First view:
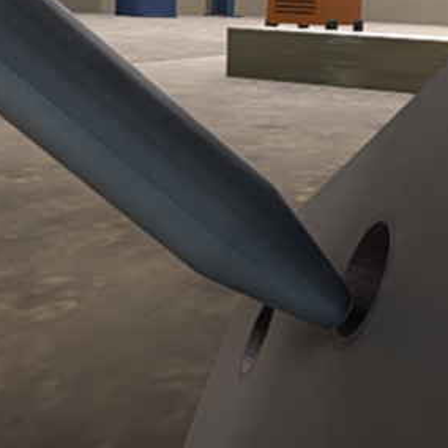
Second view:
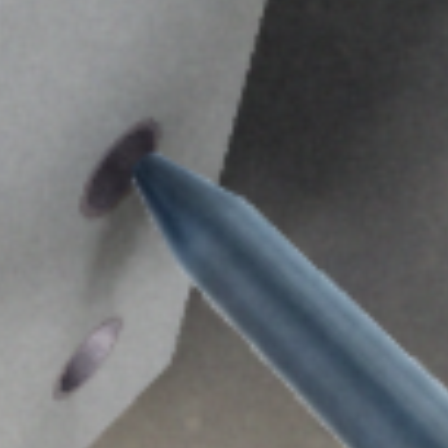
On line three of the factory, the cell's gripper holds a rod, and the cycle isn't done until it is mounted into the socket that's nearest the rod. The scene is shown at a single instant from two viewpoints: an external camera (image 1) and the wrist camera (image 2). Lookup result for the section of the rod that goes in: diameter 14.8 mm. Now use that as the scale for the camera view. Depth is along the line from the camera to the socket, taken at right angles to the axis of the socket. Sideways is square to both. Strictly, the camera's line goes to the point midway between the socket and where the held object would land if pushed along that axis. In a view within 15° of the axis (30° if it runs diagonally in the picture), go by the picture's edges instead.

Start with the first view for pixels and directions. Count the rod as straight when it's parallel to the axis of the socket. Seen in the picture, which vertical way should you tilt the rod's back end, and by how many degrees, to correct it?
Down, 16°
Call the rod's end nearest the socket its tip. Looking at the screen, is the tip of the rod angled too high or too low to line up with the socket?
Too low
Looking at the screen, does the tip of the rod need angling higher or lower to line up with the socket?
Higher
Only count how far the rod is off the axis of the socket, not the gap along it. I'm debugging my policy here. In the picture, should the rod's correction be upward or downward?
Upward
